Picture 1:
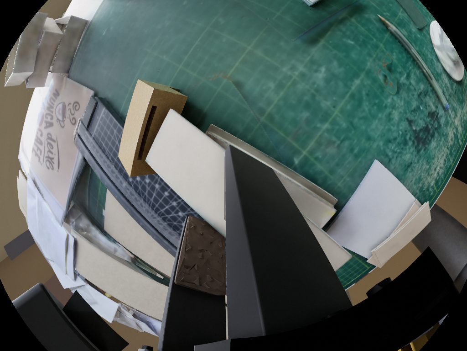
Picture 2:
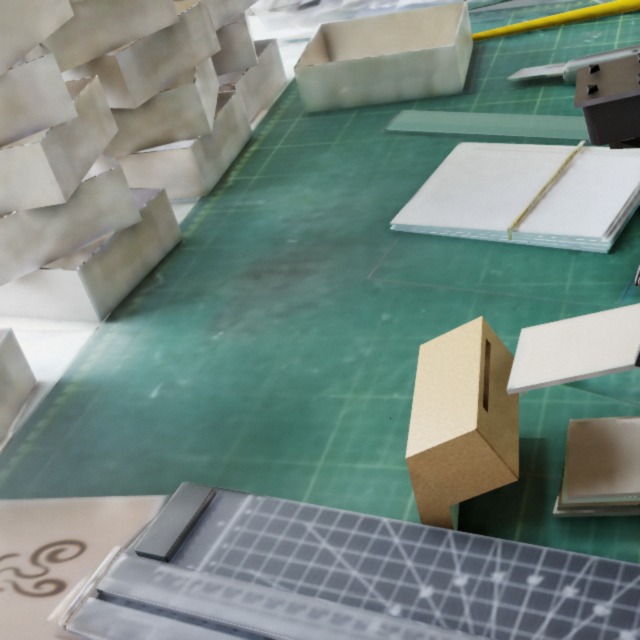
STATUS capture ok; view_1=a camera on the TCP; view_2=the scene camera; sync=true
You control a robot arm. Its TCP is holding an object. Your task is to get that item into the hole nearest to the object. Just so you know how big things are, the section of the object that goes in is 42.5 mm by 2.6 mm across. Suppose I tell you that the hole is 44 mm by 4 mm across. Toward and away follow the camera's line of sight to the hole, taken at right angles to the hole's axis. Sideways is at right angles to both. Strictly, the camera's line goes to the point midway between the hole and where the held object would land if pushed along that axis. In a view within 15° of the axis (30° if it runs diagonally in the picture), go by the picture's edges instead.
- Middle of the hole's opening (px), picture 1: (145, 134)
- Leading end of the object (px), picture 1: (156, 135)
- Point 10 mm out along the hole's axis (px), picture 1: (151, 140)
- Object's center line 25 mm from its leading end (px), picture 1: (179, 156)
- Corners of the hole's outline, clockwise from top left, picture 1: (152, 105), (157, 106), (141, 159), (137, 160)
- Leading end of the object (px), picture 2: (513, 360)
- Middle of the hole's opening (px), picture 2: (486, 373)
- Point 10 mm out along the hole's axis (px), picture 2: (507, 364)
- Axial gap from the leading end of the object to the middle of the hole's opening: 11.2 mm
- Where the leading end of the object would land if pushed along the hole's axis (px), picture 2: (490, 371)
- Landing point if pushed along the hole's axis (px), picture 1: (150, 128)
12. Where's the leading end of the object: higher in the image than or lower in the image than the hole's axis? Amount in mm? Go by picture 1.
5.2 mm higher
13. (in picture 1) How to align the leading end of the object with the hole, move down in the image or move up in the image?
Down
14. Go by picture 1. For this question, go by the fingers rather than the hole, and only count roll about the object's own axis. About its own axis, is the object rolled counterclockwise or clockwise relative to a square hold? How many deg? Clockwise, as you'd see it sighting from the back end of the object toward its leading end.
4° clockwise
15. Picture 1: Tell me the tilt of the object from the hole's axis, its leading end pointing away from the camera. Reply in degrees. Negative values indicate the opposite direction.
-12
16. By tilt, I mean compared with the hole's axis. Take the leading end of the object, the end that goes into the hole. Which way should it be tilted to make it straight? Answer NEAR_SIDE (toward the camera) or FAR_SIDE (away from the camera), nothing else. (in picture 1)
FAR_SIDE
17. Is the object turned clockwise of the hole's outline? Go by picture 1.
Yes.
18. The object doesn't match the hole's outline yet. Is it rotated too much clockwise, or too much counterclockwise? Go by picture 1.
It's rotated too much clockwise.
